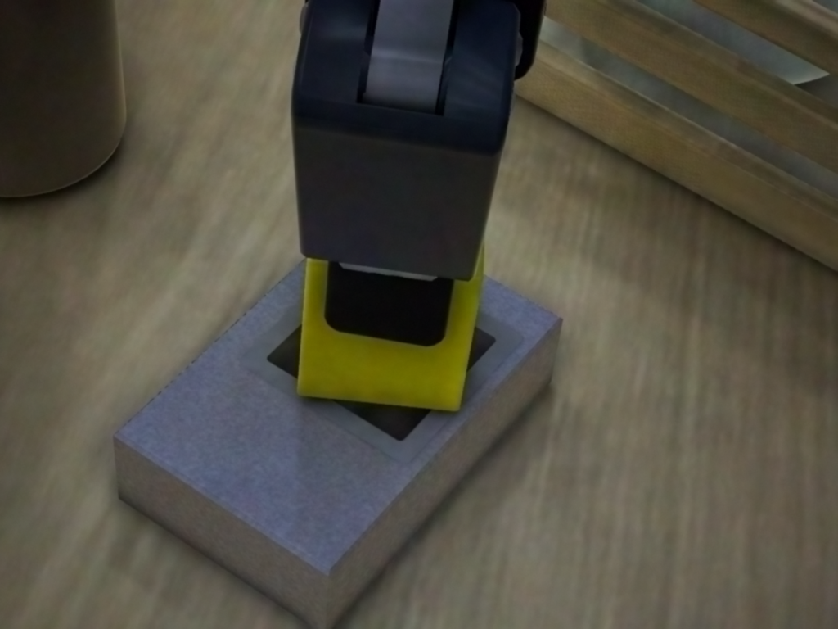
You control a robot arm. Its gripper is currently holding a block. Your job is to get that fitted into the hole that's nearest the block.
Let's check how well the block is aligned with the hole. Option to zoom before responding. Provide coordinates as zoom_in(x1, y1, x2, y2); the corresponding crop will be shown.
zoom_in(90, 120, 560, 590)
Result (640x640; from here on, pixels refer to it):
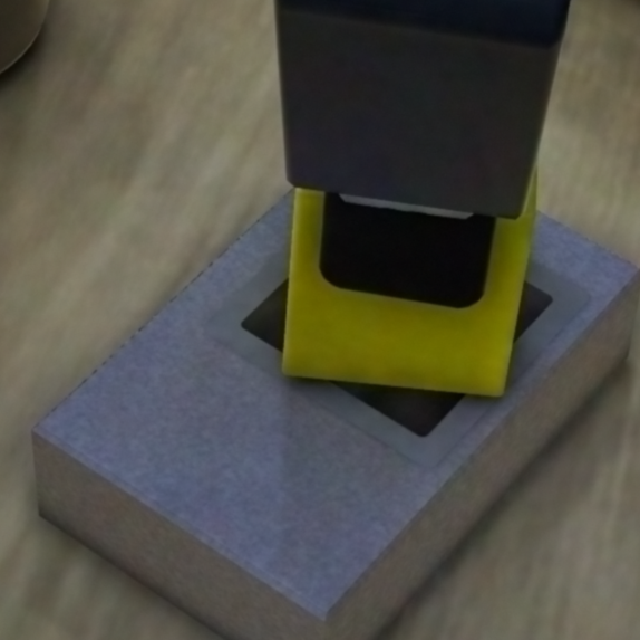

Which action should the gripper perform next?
Turn the block 32° clockwise, as seen from its top. Shift the block 0.7 mm toward the camera. Then push it straight in.

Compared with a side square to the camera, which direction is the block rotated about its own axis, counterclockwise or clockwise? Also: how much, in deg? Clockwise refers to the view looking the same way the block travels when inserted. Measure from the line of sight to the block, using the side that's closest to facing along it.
Counterclockwise, 2°

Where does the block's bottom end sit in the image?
[399, 301]

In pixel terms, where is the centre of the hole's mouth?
[398, 311]

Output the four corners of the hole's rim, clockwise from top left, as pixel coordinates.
[238, 325], [374, 194], [555, 298], [423, 439]

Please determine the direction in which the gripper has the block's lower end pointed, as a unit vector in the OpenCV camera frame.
[-0.10, 0.66, 0.75]

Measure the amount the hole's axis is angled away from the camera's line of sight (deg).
40°

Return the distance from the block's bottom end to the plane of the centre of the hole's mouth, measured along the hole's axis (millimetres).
1.5 mm

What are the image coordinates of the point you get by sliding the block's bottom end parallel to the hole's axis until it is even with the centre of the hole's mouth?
[399, 308]
